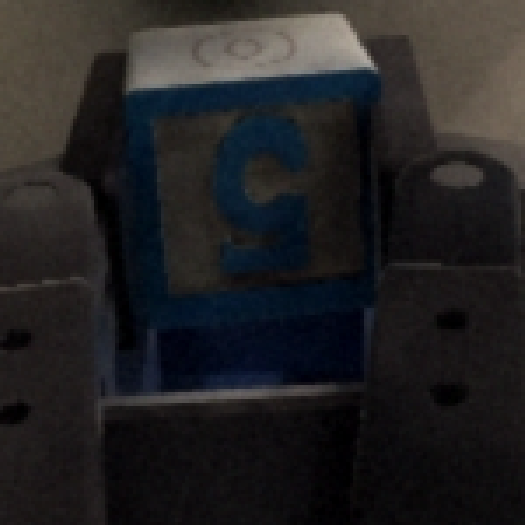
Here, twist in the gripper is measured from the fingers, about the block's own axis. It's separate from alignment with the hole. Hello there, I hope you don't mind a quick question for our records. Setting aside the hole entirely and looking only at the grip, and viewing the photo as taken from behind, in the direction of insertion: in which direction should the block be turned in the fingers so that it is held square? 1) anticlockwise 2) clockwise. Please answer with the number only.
2

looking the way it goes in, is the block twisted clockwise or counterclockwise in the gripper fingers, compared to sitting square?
counterclockwise

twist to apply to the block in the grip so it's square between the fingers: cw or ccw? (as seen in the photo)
cw

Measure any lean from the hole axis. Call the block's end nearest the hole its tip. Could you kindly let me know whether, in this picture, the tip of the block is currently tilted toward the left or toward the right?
The tip is tilted toward the right.

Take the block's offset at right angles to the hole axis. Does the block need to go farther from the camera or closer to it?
Farther from the camera, by 2.6 mm.

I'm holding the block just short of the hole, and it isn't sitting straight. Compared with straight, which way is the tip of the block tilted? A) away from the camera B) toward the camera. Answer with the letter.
B

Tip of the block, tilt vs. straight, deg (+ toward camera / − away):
13°

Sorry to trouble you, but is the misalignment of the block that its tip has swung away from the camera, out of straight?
No

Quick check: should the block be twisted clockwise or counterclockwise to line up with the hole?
clockwise

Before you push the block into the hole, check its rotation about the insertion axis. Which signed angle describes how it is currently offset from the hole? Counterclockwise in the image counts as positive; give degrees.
+4°

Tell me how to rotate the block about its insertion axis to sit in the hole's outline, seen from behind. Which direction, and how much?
Clockwise, 4 degrees
